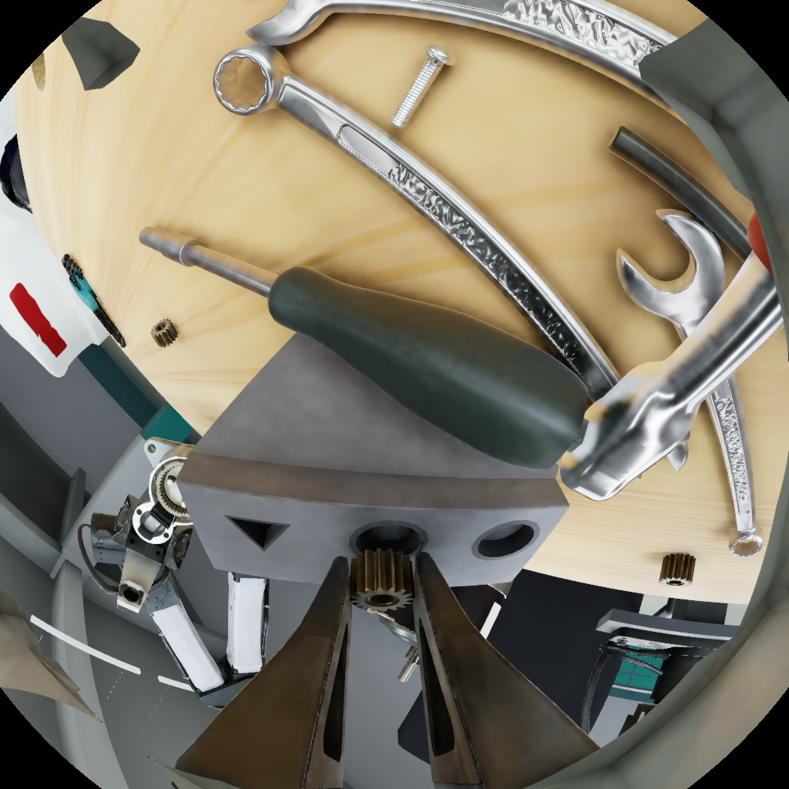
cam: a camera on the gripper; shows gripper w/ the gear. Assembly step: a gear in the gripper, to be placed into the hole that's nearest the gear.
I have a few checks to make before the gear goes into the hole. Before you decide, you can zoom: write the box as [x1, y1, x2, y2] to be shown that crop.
[300, 460, 460, 620]
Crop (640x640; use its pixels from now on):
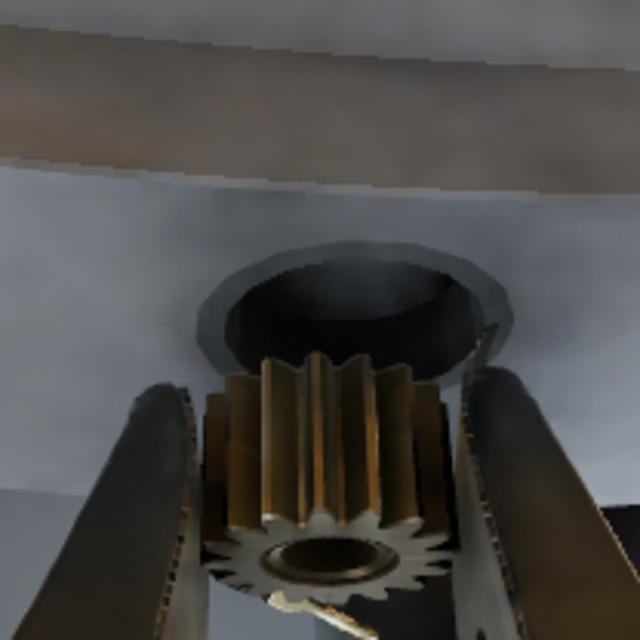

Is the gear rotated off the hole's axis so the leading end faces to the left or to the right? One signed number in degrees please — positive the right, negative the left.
1

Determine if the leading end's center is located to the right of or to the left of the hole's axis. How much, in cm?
Left, 0.26 cm

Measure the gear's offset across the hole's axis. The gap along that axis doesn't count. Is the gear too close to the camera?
No.

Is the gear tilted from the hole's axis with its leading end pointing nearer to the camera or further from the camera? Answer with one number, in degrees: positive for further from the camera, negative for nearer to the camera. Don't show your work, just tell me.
-1
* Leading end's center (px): x=324, y=410
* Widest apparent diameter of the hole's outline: 262 px
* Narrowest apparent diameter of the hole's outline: 138 px
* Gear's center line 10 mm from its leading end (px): x=328, y=526
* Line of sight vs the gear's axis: 61°
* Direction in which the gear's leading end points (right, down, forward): [-0.05, -0.54, 0.84]
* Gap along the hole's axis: 0.59 cm
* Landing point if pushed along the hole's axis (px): x=322, y=347
